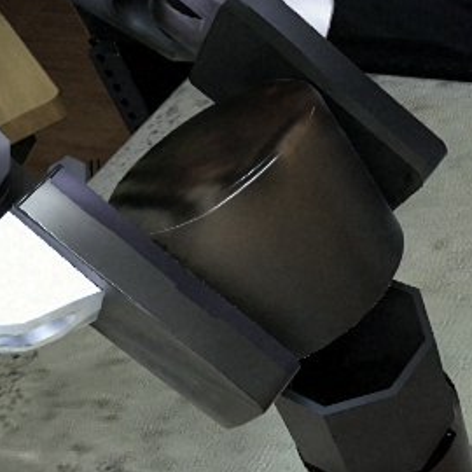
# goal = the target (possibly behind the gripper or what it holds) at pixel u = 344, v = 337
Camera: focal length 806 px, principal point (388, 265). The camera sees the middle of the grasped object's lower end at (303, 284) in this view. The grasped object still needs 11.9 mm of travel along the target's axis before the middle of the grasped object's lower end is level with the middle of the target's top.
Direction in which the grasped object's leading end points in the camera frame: [0.46, 0.71, 0.53]
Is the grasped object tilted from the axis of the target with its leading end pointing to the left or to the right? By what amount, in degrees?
Right, 12°
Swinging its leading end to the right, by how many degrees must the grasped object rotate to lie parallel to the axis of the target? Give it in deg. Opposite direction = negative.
-12
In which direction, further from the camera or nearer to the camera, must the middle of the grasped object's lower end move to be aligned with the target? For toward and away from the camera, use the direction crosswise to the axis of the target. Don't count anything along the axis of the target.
Nearer
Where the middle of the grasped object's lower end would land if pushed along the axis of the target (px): (323, 333)
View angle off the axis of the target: 41°
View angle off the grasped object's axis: 60°
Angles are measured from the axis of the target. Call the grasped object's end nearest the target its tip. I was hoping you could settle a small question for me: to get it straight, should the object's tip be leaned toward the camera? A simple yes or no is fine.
No
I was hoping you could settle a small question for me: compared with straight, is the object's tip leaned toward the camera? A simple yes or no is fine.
Yes
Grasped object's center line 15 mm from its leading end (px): (248, 208)
